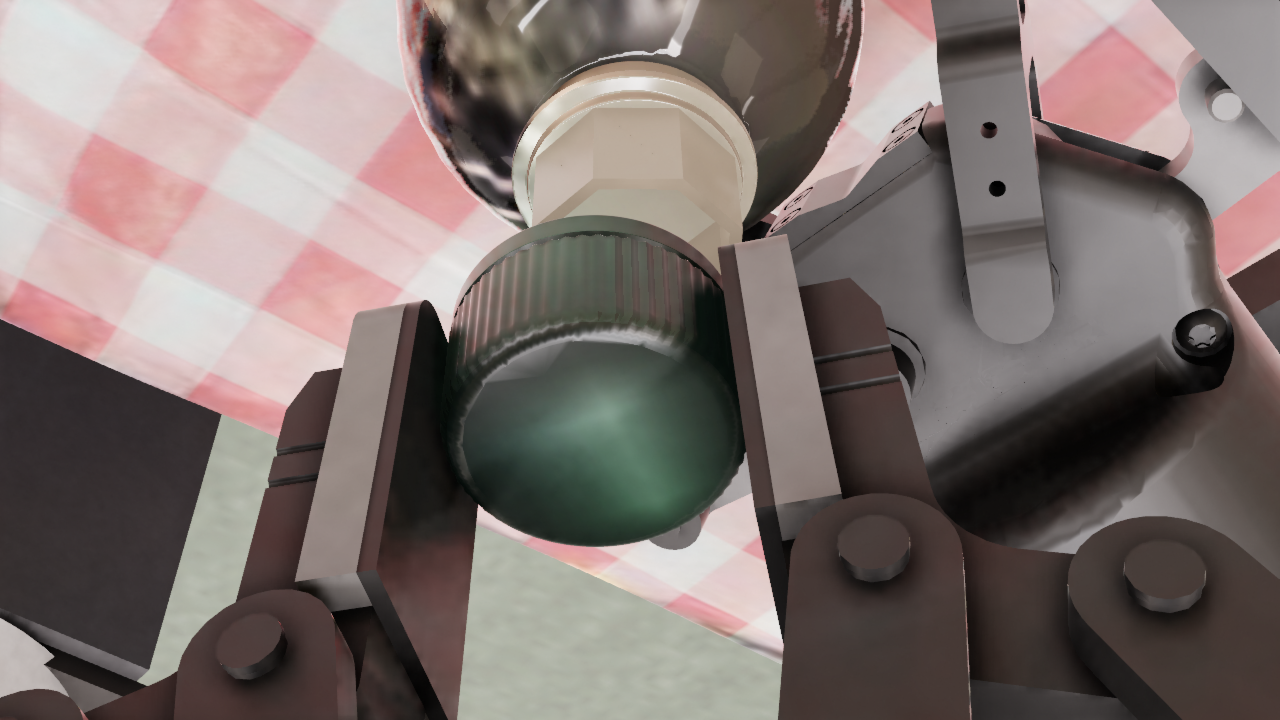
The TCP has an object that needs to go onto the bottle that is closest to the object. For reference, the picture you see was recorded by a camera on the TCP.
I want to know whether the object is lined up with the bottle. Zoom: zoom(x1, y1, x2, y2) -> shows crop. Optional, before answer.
zoom(340, 20, 900, 580)
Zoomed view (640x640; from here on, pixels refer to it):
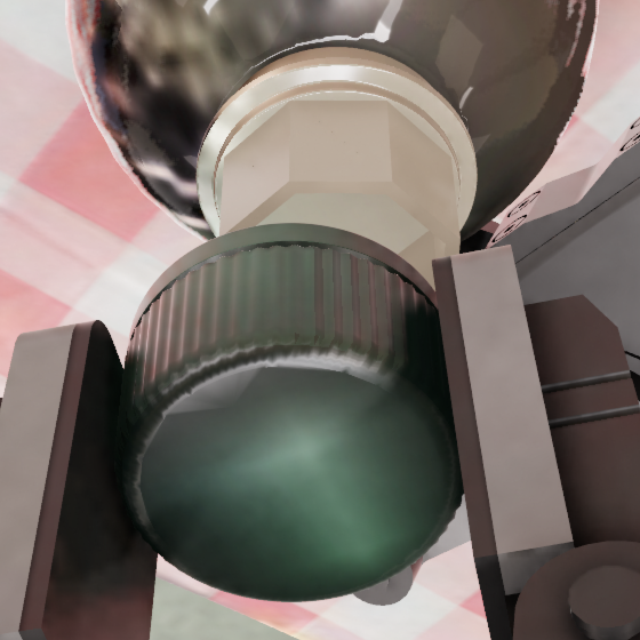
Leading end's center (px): [291, 359]
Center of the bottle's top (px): [338, 277]
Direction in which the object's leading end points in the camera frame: [-0.02, -0.61, 0.79]
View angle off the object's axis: 37 degrees
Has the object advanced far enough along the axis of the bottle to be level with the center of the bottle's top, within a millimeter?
No
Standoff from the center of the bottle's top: 11.6 mm
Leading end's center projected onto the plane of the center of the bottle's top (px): [293, 279]
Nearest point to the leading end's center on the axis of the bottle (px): [340, 358]
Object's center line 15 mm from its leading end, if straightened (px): [290, 479]
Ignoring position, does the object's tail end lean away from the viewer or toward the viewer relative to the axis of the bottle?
Toward
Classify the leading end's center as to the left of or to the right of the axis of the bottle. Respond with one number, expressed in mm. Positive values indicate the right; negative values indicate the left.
-4.4
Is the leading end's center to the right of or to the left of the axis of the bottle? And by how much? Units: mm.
Left, 4.4 mm
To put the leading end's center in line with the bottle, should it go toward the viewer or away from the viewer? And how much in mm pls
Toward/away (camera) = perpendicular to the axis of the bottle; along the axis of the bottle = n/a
Toward, 0.2 mm
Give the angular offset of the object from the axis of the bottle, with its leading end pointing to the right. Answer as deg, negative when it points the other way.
0
